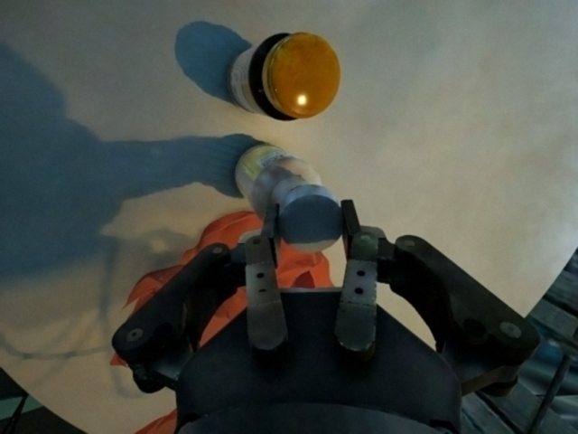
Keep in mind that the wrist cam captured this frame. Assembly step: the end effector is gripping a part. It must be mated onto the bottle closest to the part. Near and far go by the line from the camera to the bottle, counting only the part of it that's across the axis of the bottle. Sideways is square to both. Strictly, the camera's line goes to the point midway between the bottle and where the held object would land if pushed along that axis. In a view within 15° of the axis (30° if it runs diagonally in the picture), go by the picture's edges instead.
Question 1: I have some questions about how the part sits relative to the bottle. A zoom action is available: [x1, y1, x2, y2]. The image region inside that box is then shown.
[250, 160, 350, 260]
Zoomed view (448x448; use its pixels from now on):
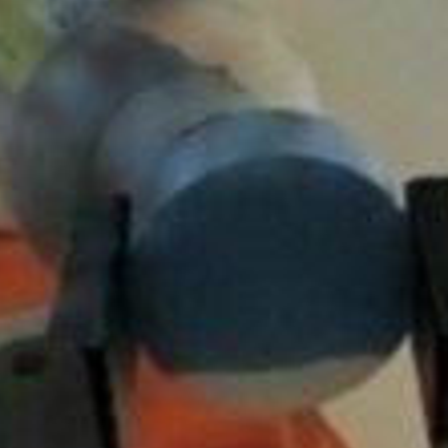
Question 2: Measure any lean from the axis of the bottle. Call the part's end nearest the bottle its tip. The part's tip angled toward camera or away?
away
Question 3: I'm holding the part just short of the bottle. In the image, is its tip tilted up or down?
Up
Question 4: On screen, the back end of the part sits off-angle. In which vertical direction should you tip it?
Up
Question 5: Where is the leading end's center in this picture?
x=263, y=238
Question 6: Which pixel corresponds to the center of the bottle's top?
x=233, y=210
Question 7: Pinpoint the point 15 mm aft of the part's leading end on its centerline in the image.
x=275, y=289
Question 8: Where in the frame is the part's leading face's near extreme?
x=169, y=146
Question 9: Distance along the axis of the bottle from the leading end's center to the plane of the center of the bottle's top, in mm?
11.2 mm
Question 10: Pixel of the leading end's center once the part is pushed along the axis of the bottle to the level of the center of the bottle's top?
x=232, y=211
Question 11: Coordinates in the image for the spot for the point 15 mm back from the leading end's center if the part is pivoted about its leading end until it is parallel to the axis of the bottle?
x=310, y=279
